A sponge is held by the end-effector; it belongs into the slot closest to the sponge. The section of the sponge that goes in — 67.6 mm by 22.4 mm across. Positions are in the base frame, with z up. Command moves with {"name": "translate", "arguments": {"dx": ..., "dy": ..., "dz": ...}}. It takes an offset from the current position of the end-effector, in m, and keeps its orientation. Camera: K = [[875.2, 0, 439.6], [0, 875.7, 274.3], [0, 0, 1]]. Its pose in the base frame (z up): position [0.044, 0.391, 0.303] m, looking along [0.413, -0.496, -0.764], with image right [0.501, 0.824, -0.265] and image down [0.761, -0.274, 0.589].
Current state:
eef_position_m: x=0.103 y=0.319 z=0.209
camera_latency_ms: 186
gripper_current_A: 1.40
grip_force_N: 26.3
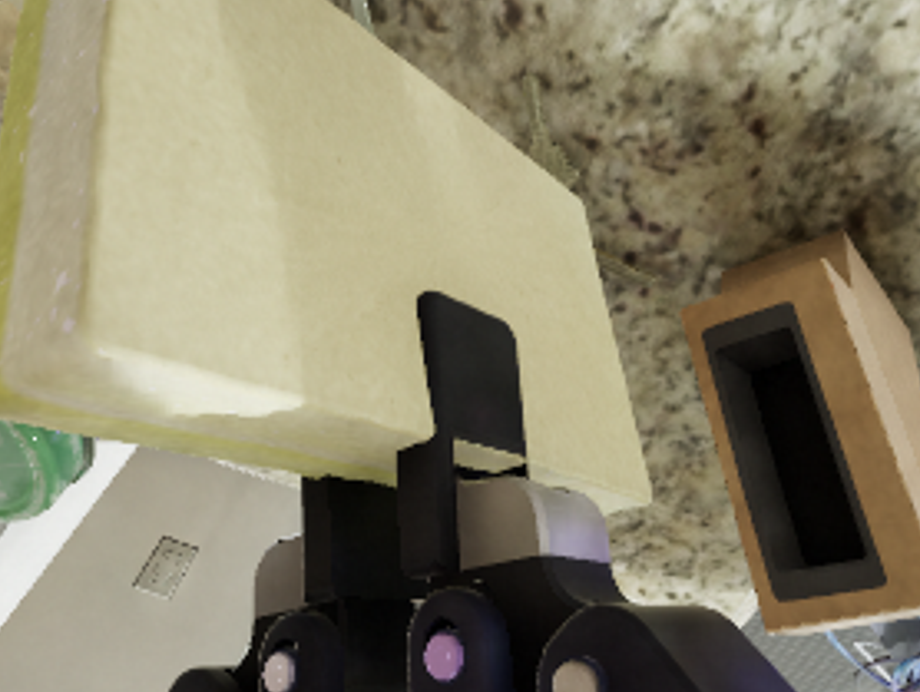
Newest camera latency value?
186 ms
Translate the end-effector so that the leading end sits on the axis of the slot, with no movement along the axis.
{"name": "translate", "arguments": {"dx": 0.000, "dy": 0.008, "dz": 0.001}}
